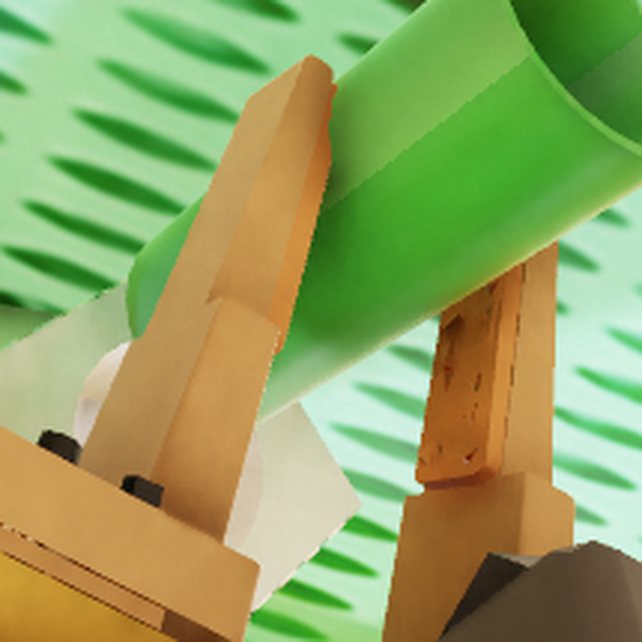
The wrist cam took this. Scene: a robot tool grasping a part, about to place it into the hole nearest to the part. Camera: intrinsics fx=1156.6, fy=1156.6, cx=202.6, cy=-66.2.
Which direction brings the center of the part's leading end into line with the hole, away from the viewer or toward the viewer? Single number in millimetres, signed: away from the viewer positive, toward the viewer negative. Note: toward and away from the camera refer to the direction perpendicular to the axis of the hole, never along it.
-6
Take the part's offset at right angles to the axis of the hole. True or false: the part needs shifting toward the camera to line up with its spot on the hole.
True
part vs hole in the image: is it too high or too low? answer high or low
high
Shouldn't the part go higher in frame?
No
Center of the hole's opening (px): [172, 449]
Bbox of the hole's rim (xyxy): [73, 338, 263, 572]
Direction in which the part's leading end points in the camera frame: [-0.55, 0.60, 0.58]
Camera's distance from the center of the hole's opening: 18.7 cm
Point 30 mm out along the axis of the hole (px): [292, 375]
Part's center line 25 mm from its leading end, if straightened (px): [318, 250]
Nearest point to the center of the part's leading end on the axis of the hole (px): [230, 413]
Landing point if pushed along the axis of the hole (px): [160, 360]
